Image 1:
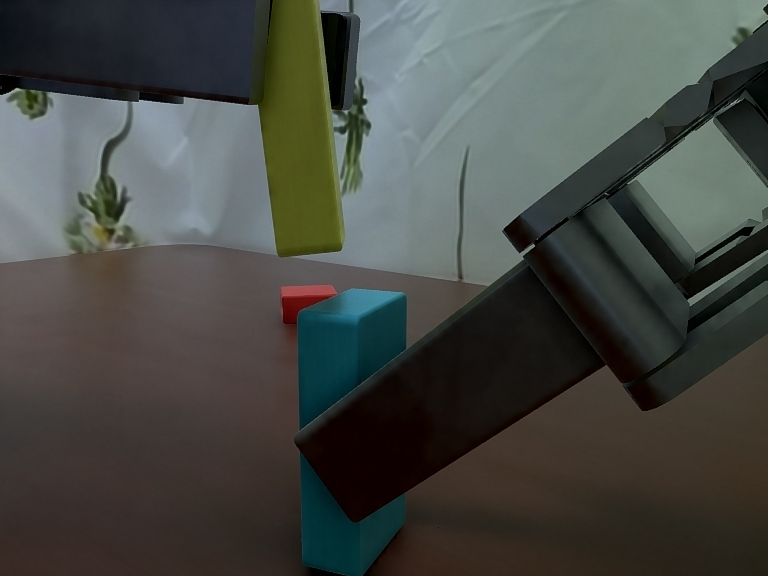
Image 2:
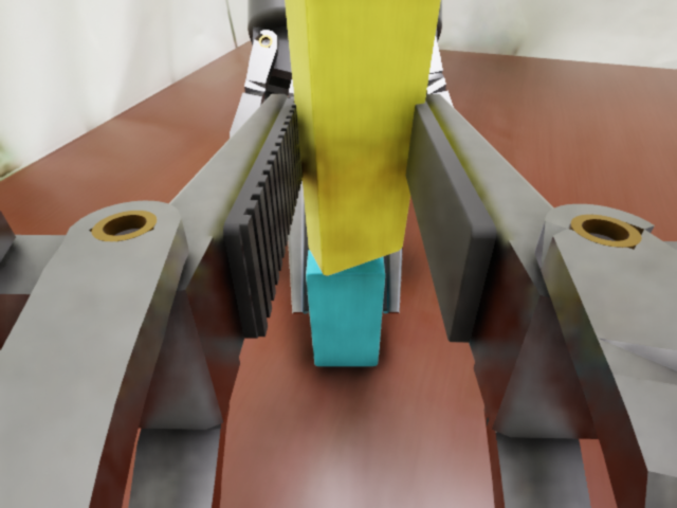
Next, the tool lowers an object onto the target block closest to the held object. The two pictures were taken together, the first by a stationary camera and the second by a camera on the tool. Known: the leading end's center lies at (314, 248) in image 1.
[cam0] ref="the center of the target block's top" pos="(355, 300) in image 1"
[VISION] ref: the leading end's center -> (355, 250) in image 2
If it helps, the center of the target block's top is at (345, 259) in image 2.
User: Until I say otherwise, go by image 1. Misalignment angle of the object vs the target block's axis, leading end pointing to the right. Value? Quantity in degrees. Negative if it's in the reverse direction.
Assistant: 5
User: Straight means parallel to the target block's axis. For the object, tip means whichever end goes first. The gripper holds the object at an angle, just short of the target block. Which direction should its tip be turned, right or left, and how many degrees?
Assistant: Left, 5 degrees
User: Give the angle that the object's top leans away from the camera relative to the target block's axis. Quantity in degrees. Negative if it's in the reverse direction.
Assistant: 2
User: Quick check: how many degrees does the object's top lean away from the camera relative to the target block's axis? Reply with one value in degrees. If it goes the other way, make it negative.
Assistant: 2
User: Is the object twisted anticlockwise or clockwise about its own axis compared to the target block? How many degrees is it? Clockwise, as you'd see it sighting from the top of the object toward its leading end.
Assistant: anticlockwise, 24 degrees
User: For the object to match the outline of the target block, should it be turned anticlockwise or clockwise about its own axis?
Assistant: clockwise
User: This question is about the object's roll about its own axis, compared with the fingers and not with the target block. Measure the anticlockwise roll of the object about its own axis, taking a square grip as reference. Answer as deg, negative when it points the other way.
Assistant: 25
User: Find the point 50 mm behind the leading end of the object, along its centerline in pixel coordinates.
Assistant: (286, 10)
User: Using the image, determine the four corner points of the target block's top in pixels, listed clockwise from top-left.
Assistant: (295, 310), (351, 287), (408, 291), (359, 316)
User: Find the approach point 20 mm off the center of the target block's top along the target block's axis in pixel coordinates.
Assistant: (353, 209)
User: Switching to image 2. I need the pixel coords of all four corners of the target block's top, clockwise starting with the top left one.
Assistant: (308, 247), (382, 246), (385, 273), (305, 274)
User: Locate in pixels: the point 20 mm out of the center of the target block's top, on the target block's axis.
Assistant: (344, 215)
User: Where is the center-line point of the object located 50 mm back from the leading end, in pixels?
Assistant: (359, 110)
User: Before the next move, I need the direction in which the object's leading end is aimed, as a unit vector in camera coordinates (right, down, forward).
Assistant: [0.01, 0.67, 0.74]
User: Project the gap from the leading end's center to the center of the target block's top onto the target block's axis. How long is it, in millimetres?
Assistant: 12 mm
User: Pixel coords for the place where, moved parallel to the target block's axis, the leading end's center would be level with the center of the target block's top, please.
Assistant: (355, 275)
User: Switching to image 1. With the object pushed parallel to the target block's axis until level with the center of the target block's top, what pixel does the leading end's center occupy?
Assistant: (315, 300)
